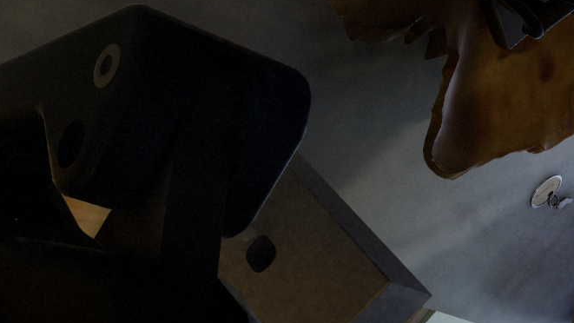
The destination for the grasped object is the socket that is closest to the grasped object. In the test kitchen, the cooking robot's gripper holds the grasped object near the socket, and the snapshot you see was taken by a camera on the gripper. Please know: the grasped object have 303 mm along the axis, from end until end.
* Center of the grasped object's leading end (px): (250, 227)
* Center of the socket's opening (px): (260, 253)
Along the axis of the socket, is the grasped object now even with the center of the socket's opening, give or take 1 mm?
No
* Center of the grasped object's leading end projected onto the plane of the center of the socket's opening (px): (271, 234)
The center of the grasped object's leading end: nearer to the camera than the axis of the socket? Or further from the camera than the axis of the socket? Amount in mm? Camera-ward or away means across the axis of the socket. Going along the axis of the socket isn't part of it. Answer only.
2.8 mm nearer
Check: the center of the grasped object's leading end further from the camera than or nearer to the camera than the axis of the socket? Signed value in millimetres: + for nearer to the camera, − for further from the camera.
2.8
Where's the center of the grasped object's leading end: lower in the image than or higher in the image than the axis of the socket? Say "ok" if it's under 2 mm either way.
Higher
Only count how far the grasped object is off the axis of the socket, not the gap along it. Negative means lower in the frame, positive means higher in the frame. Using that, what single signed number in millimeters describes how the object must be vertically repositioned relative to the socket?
-8.2 mm
